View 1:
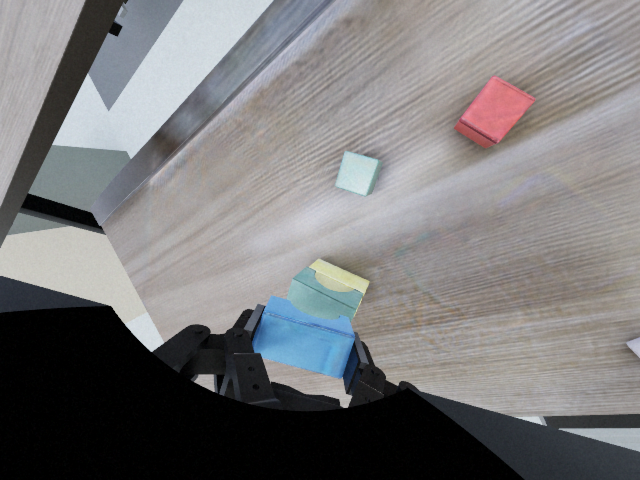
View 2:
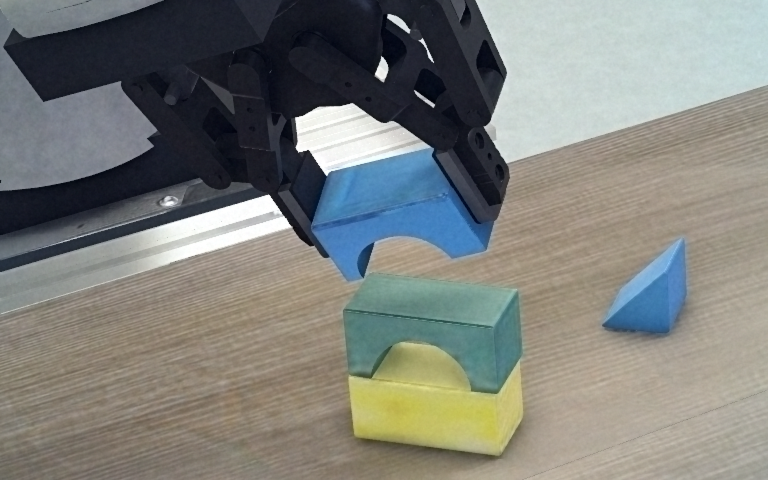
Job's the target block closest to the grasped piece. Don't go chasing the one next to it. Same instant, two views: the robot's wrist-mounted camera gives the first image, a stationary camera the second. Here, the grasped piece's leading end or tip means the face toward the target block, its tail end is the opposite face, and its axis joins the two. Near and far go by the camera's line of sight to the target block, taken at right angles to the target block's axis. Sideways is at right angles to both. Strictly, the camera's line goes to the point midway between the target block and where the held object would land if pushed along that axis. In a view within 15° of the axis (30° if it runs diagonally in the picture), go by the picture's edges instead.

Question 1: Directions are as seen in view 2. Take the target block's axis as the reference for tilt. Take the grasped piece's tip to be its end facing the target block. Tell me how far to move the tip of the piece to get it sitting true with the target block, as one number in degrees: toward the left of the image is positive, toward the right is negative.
25°
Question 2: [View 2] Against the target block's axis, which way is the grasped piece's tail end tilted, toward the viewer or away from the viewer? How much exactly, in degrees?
toward, 10°
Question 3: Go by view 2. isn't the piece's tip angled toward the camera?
no
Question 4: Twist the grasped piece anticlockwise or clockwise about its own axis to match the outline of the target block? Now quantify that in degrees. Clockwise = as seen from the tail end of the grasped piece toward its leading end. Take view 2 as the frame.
clockwise, 2°
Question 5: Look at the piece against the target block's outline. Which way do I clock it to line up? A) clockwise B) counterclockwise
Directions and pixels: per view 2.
A
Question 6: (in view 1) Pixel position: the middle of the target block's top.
(317, 306)
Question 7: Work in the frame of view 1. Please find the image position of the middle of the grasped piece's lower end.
(304, 324)
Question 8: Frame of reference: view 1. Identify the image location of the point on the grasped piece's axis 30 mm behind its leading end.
(304, 346)
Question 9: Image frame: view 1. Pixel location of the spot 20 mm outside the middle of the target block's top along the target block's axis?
(308, 319)
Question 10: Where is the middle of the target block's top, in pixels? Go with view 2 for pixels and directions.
(430, 298)
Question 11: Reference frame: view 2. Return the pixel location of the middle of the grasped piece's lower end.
(424, 237)
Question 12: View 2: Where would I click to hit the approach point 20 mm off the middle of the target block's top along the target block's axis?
(426, 253)
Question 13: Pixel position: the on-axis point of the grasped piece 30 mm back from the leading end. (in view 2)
(385, 184)
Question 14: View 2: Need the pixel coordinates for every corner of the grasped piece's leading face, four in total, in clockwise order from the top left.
(365, 224), (503, 192), (487, 251), (347, 282)
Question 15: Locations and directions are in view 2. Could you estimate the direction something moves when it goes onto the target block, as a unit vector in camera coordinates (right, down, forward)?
[0.08, 0.87, 0.49]
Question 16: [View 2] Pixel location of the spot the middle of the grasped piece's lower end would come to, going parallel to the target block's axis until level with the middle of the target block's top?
(429, 298)
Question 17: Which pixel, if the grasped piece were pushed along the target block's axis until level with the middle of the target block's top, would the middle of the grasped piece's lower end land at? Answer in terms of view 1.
(318, 306)
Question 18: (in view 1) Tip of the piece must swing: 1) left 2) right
2
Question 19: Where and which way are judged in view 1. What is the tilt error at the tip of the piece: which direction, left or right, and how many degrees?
Left, 15°
